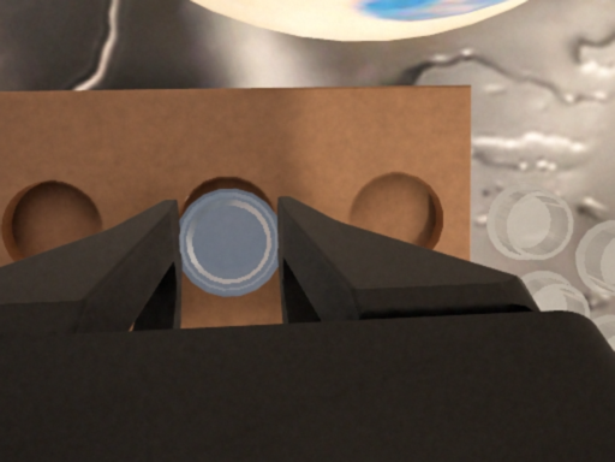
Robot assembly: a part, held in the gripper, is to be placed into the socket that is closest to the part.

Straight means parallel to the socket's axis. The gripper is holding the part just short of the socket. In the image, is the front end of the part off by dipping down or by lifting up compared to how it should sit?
down
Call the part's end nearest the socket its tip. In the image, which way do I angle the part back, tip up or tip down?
Tip up
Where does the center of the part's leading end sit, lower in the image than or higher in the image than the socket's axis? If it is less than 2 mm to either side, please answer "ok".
ok
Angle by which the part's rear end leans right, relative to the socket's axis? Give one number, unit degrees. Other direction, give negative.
1.3
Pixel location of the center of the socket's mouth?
(227, 225)
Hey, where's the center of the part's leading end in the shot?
(229, 242)
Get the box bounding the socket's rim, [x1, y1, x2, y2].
[177, 176, 276, 273]
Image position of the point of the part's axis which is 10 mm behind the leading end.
(229, 241)
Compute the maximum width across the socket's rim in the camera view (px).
99 px
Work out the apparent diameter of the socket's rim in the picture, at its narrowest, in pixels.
96 px
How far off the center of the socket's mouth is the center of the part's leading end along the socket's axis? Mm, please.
Hard to tell when looking along the axis: roughly 15 to 34 mm. A look from the side would settle it.
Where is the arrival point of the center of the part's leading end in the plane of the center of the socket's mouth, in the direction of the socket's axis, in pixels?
(233, 228)
